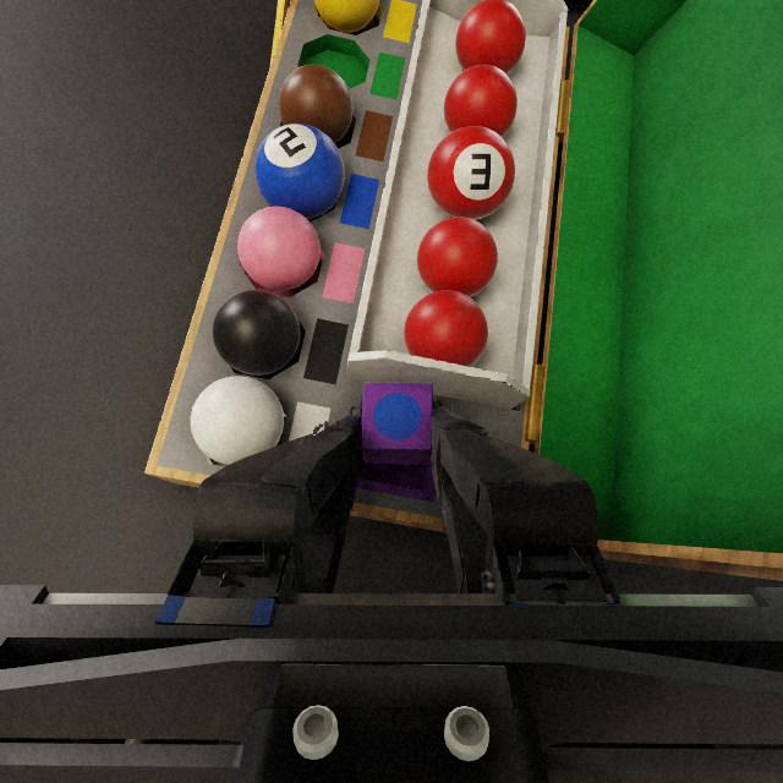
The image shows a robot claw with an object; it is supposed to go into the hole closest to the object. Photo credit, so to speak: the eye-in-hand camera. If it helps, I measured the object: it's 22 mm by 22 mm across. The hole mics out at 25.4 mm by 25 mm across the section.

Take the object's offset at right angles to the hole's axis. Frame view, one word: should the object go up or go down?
down
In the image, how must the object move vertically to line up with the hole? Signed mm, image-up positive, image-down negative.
-4.9 mm
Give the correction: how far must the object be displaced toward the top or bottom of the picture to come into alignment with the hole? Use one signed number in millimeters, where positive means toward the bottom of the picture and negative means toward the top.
+4.9 mm
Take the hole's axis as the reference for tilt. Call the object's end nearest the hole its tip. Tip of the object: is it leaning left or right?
Right.
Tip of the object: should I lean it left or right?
Left.
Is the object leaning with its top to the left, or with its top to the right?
Top to the left
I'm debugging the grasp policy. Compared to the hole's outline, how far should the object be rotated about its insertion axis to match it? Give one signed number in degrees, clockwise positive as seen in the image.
9°
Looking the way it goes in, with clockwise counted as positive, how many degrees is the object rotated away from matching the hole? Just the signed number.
-9
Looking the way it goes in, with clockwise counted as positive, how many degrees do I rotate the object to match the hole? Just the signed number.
+9
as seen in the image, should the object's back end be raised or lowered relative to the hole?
it should be lowered.
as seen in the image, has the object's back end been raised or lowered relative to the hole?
it's been raised.
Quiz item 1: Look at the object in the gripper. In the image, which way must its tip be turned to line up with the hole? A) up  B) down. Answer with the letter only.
A
